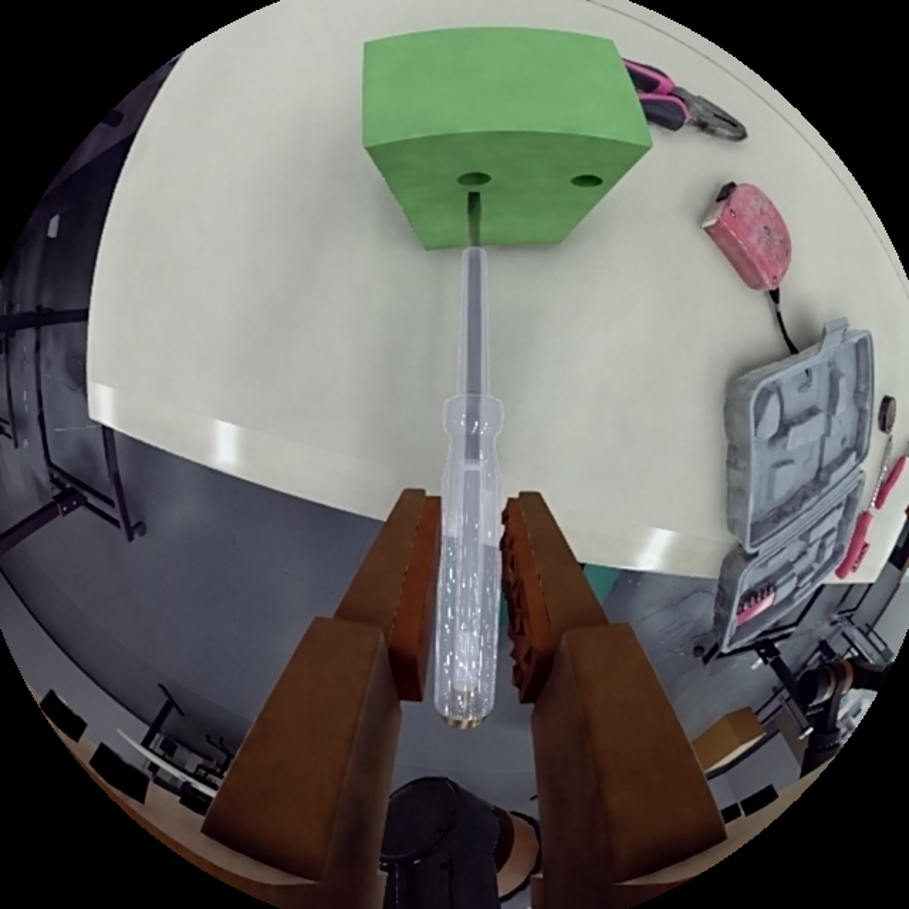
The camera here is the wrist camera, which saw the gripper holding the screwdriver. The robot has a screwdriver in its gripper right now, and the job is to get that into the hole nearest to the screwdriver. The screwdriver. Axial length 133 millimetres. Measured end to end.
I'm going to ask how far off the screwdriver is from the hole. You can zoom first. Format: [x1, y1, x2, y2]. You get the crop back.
[410, 140, 560, 290]
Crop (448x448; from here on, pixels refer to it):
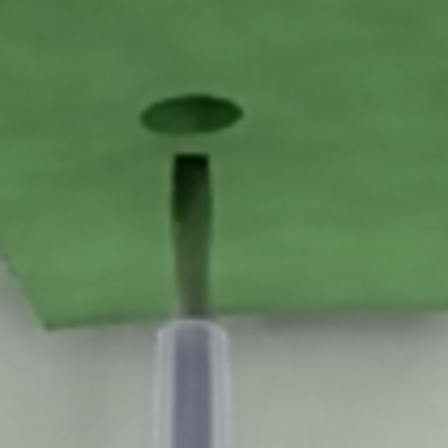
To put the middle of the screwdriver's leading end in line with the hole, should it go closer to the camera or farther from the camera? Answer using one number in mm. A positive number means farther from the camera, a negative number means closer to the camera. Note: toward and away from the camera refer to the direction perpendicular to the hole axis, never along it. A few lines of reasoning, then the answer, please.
Leading end at [191, 155], hole at [190, 116]
Gap along the axis ≈ 1.7 mm
Pushed straight in, it lands at [189, 140]
Its miss has a component of 23.6 px farther from the camera
Scale that way ≈ 4.7 px/mm
Offset = 23.6 / 4.7 = 5.0 mm
So: -5.0
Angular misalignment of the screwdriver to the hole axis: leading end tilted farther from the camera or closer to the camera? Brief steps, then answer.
If it were straight, the screwdriver would be seen about 64° from end-on
It's seen about 41° from end-on
Its back end leans 64 - 41 = 23° closer to the camera, so its leading end points farther from the camera
So: farther
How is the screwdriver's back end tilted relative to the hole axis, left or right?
left
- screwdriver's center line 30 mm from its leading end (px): [192, 406]
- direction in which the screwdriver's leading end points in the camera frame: [0.02, -1.00, 0.07]
